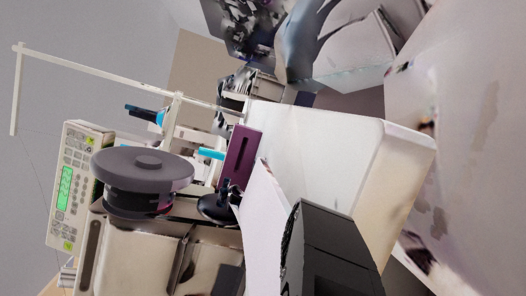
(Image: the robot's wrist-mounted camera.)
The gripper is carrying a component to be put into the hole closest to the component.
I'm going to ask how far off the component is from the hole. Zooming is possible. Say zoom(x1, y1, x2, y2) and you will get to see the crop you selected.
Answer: zoom(90, 56, 330, 296)
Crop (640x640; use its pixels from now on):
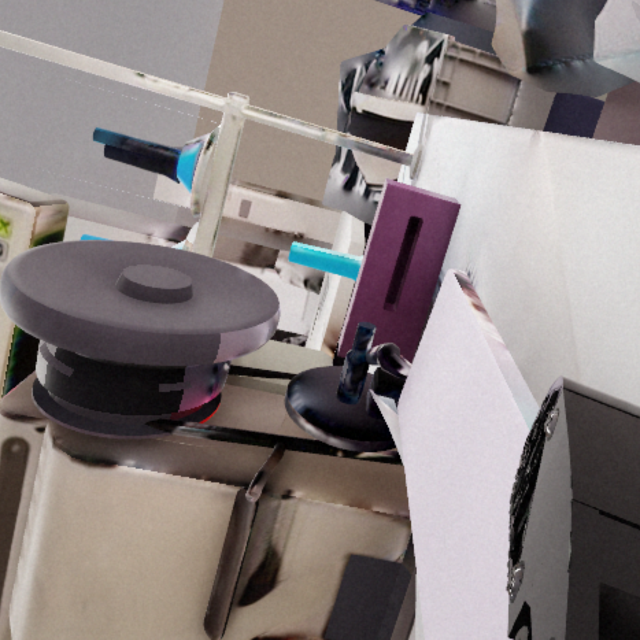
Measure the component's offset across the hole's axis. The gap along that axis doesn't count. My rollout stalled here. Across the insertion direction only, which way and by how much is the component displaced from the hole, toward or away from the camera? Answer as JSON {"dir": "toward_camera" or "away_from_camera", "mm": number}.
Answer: {"dir": "toward_camera", "mm": 11.4}
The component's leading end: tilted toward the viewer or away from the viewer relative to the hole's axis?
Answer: Toward
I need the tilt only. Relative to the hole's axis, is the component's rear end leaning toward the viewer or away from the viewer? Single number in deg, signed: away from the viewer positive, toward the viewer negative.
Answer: 2
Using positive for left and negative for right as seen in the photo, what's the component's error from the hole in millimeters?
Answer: -4.5 mm
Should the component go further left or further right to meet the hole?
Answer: left
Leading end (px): [430, 338]
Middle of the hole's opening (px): [402, 264]
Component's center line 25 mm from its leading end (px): [436, 362]
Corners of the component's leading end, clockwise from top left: [447, 268], [464, 273], [414, 405], [397, 401]
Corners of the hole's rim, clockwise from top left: [410, 215], [423, 218], [395, 312], [382, 309]
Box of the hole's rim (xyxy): [382, 215, 423, 312]
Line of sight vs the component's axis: 26°
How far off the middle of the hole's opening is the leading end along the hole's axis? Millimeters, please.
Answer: Unclear from this far: probably 163 to 210 mm. A closer look would settle it.
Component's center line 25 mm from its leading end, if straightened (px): [436, 360]
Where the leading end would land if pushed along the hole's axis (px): [404, 249]
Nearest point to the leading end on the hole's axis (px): [426, 362]
